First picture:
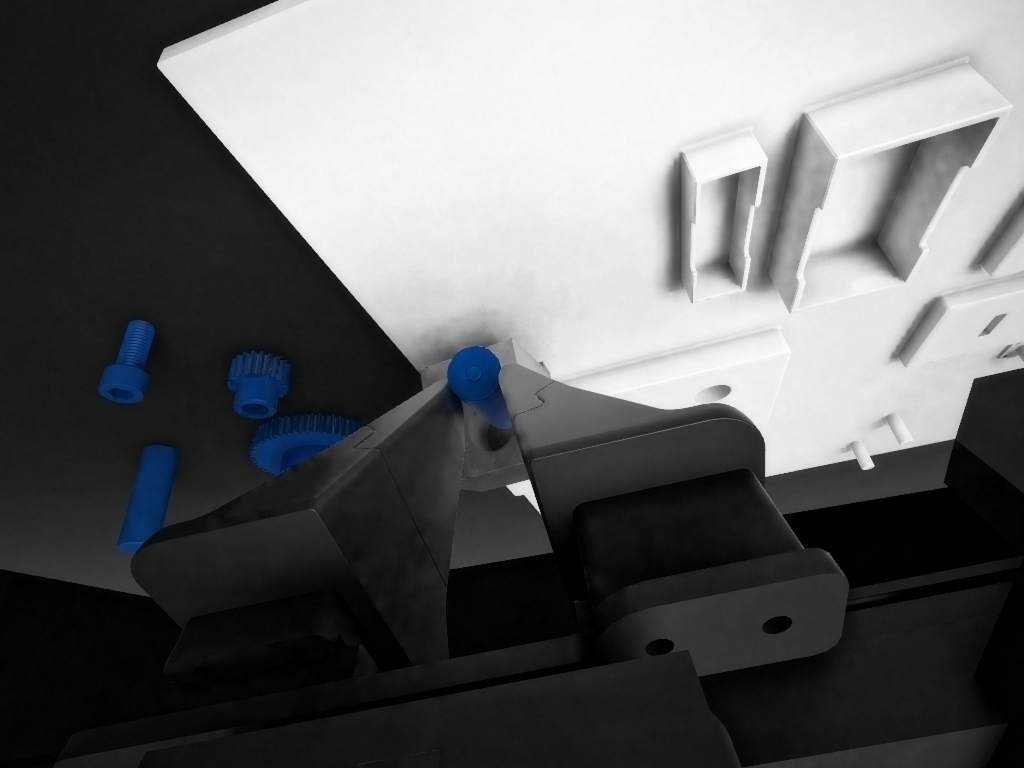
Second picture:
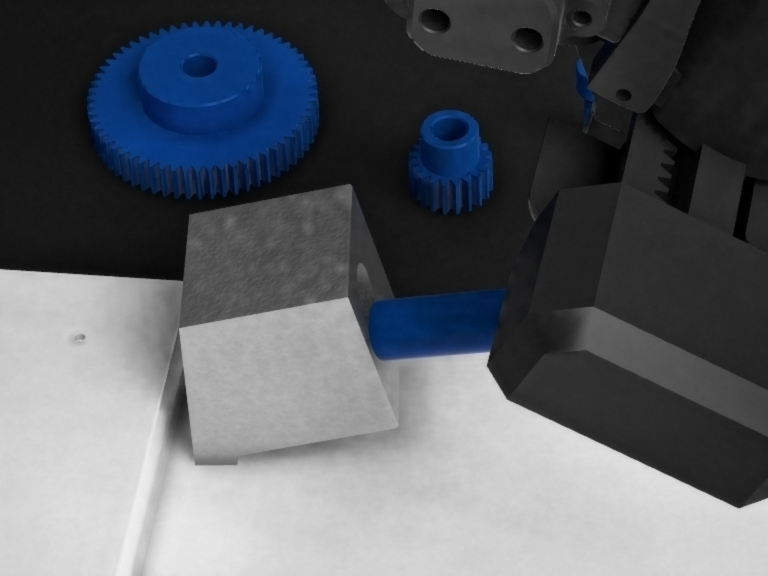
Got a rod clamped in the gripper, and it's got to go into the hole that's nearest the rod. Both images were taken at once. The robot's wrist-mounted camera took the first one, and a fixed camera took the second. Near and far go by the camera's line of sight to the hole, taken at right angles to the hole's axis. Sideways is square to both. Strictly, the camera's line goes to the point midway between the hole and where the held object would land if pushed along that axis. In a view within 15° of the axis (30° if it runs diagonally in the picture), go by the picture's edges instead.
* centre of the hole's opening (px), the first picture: (490, 426)
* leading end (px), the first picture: (504, 408)
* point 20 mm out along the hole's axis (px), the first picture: (466, 416)
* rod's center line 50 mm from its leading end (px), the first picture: (474, 372)
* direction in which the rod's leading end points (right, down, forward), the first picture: [0.14, 0.23, 0.96]
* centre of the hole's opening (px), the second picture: (367, 299)
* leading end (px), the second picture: (378, 330)
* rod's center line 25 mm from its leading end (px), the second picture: (477, 322)
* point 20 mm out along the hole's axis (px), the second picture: (449, 284)
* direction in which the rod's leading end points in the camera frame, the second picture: [-0.92, 0.08, 0.38]
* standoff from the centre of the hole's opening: 1.6 mm
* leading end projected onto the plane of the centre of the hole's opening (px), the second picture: (371, 332)
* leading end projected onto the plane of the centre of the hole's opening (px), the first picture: (505, 409)
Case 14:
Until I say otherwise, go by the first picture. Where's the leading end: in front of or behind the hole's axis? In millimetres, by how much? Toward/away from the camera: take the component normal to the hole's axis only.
in front, 2.2 mm
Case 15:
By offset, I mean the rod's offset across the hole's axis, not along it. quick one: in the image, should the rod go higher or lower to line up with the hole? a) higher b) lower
b
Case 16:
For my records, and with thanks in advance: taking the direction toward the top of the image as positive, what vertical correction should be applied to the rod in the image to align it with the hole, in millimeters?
-7.6 mm
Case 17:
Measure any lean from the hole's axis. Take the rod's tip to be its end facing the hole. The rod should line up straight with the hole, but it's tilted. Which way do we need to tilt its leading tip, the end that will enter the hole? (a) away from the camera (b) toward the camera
b
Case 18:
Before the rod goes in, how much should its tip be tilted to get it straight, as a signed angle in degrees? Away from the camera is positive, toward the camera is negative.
-11°
